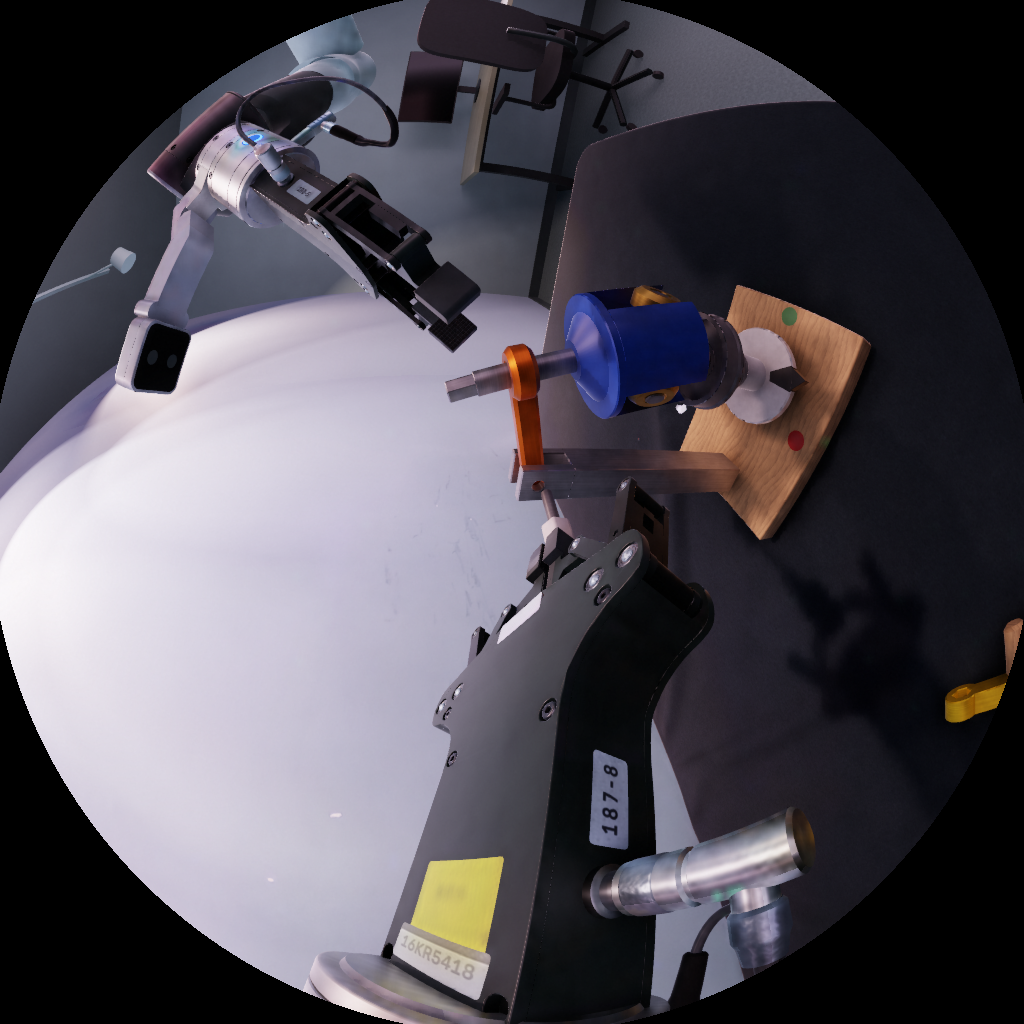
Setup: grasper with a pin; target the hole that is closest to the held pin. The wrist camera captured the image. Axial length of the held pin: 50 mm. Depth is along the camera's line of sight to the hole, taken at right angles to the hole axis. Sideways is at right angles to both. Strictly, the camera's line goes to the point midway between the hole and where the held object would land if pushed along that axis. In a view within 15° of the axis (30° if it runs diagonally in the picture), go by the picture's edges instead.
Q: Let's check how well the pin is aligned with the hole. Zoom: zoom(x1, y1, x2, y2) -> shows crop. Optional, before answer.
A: zoom(490, 450, 590, 550)
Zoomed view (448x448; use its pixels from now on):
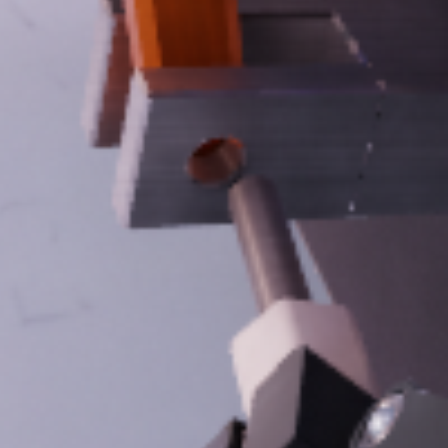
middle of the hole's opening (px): (215, 161)
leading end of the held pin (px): (252, 192)
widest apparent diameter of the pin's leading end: 51 px
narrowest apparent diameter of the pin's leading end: 41 px
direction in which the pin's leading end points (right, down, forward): [-0.09, -0.60, 0.79]
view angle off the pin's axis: 36 degrees
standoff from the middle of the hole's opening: 4 mm
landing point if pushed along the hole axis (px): (241, 170)
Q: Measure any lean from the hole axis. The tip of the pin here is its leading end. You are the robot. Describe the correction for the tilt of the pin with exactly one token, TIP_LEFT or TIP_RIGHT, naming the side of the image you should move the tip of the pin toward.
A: TIP_LEFT
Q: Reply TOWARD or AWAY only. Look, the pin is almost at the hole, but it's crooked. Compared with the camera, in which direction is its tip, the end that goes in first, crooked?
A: AWAY
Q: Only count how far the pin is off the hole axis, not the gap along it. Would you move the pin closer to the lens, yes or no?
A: Yes
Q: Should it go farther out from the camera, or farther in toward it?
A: Farther in toward the camera, 3 mm.
